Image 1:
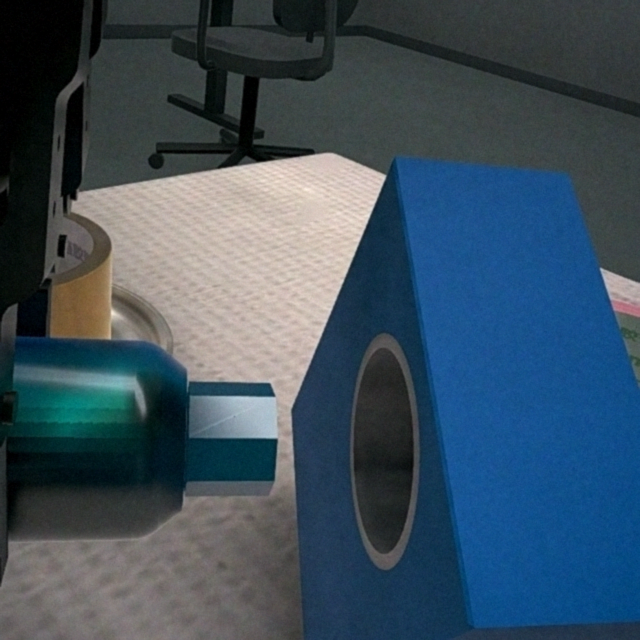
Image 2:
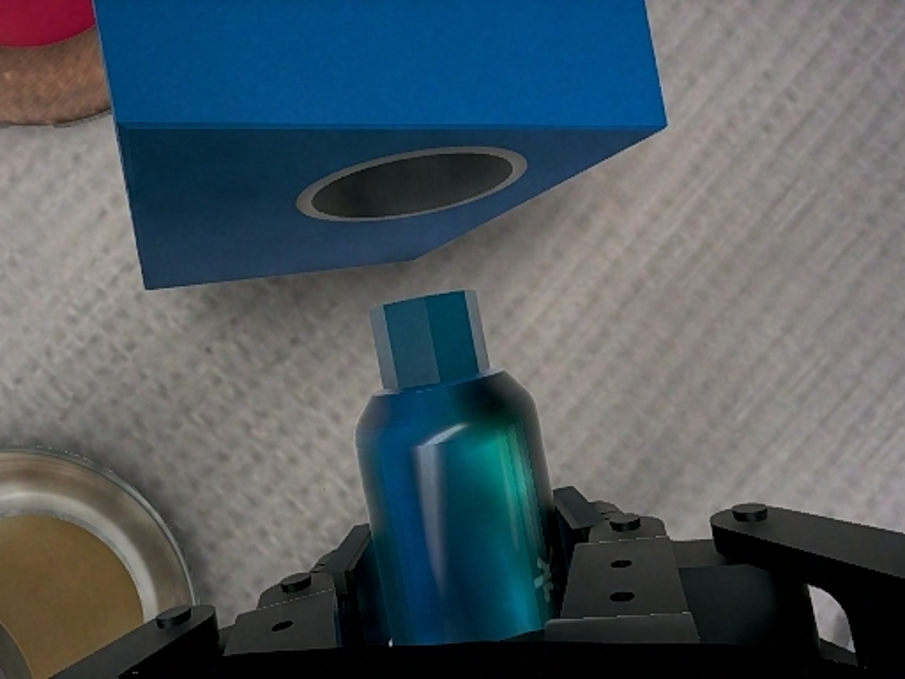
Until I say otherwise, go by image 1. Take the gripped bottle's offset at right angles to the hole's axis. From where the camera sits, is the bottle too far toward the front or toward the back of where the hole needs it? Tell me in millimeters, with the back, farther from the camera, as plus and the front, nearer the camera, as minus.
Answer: +1.7 mm

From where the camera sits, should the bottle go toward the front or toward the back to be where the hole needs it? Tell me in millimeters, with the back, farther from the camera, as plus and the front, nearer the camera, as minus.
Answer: -1.7 mm

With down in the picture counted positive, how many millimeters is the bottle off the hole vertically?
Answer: -1.7 mm

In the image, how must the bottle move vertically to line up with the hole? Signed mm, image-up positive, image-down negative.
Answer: -1.7 mm

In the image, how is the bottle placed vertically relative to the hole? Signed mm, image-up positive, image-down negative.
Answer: +1.7 mm
